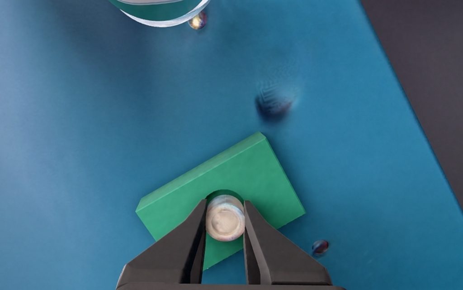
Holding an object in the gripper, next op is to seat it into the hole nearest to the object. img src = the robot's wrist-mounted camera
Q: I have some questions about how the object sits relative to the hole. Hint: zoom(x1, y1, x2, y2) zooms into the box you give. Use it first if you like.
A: zoom(170, 170, 270, 270)
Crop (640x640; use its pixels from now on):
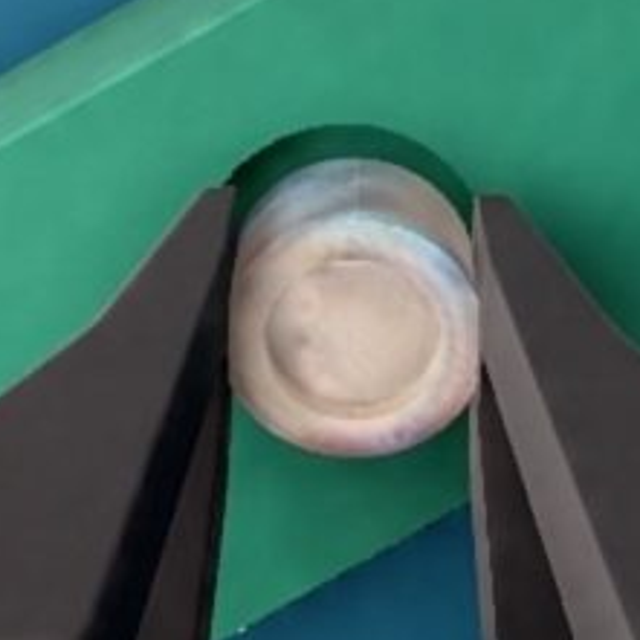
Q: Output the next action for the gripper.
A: Swing the object's rear end 5 degrees to the right, pivoting on its leading end. Then push it straight in.
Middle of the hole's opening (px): (344,265)
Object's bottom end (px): (354,272)
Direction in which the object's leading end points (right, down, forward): [-0.03, -0.21, 0.98]
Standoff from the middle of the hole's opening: 3 mm
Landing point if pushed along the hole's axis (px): (351,257)
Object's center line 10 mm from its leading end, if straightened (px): (364,322)
